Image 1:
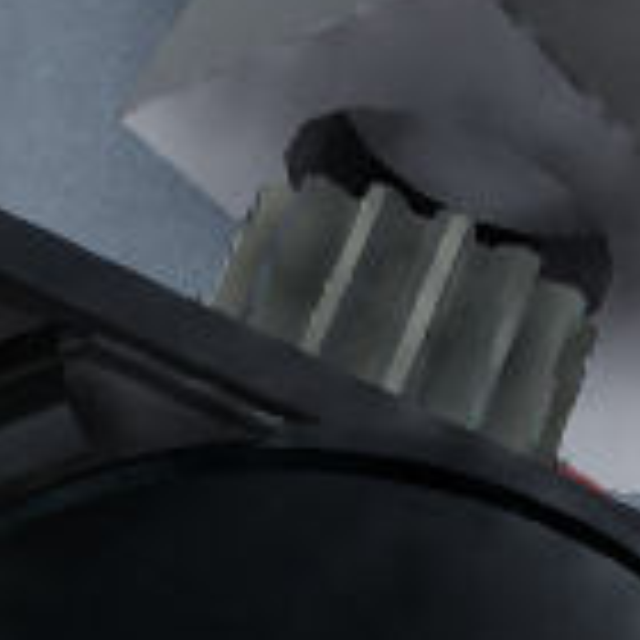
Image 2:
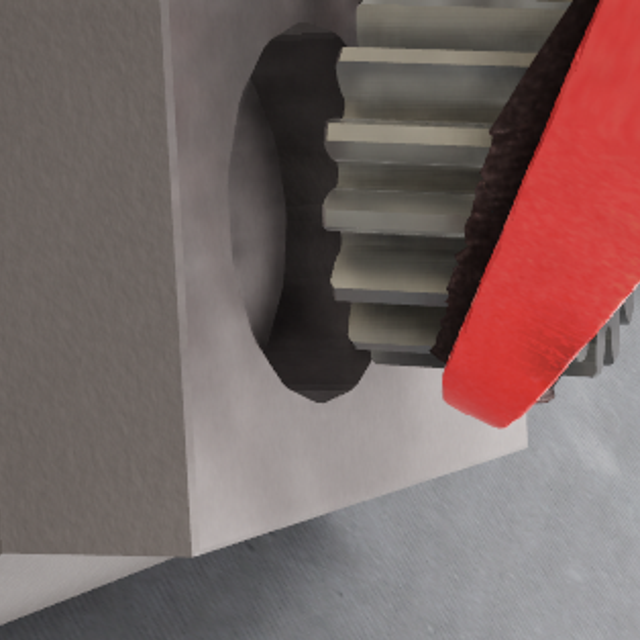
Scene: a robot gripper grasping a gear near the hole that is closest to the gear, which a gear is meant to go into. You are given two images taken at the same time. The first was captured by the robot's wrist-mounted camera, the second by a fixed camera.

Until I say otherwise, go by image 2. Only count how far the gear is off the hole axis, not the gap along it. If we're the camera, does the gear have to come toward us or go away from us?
away from us

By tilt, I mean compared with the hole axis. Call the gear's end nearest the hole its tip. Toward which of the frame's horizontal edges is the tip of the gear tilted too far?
Toward the top edge

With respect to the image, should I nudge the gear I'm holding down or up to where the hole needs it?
down

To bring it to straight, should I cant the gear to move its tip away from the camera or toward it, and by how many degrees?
Tip away from the camera, 7°

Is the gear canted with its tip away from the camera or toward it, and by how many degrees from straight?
Tip toward the camera, 7°
